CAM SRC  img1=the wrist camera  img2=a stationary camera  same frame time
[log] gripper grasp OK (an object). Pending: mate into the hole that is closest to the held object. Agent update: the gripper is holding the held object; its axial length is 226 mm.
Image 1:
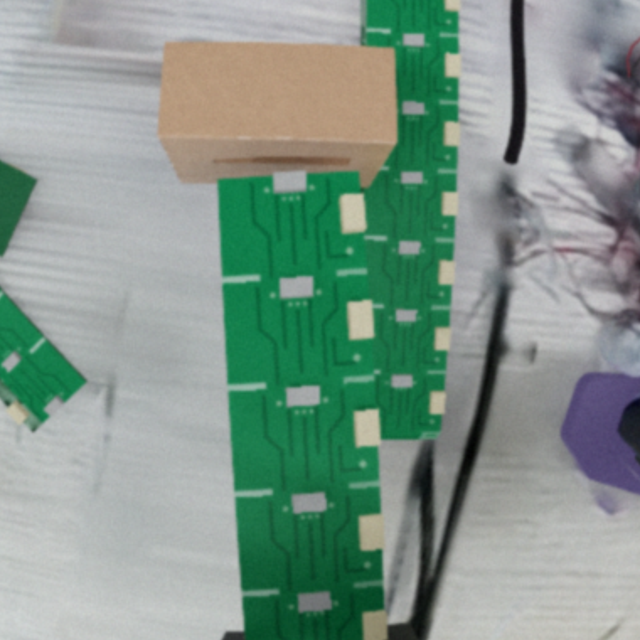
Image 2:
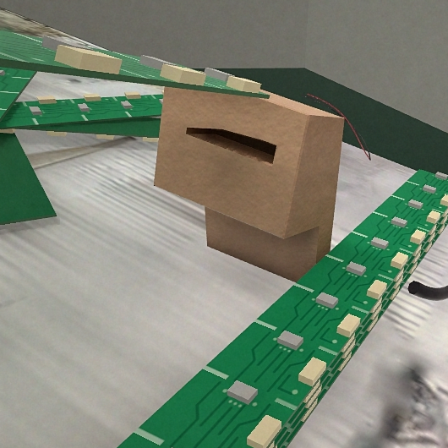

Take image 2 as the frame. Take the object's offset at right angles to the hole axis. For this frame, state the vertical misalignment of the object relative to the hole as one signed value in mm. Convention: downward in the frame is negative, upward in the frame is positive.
+18.2 mm
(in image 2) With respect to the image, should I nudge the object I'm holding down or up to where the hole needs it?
down
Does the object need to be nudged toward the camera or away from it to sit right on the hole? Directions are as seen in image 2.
Away from it
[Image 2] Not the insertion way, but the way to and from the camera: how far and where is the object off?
5.5 mm too close to the camera
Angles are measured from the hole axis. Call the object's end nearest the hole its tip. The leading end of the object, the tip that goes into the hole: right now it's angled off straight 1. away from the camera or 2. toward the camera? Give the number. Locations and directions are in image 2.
1
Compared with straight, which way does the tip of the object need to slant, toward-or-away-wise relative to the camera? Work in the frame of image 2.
Toward the camera
